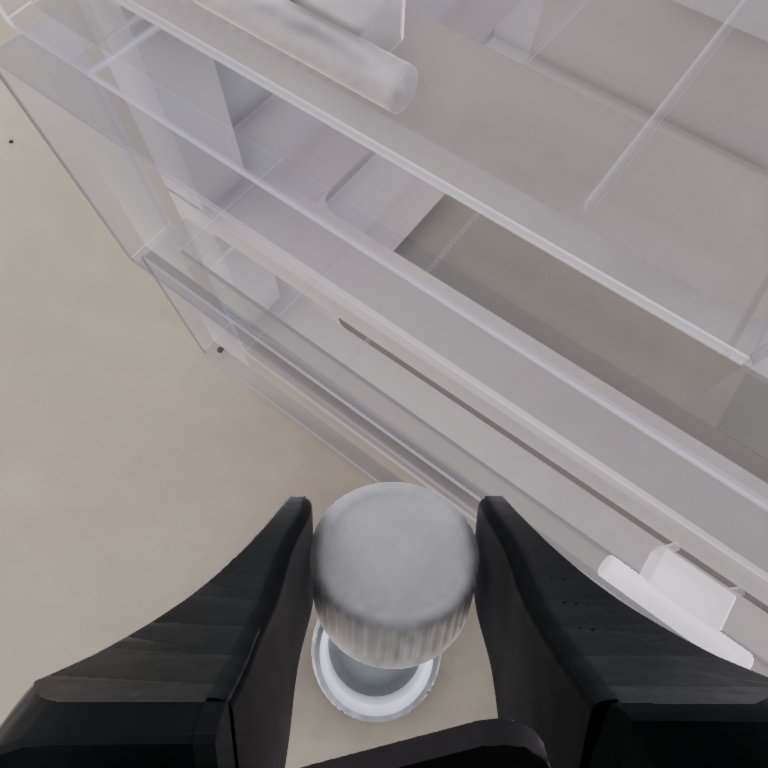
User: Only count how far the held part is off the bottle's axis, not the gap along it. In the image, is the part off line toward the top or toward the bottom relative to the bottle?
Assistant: Toward the top
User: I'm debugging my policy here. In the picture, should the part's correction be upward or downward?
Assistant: Downward
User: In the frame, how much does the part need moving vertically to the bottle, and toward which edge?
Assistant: 13.1 mm, toward the bottom edge
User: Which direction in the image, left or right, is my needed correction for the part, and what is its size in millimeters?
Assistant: Left, 3.3 mm
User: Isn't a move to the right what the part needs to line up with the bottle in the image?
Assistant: No
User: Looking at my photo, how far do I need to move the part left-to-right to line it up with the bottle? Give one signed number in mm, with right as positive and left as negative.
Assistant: -3.3 mm
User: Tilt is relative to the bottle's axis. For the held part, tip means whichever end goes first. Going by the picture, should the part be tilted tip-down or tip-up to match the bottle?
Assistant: tip-up
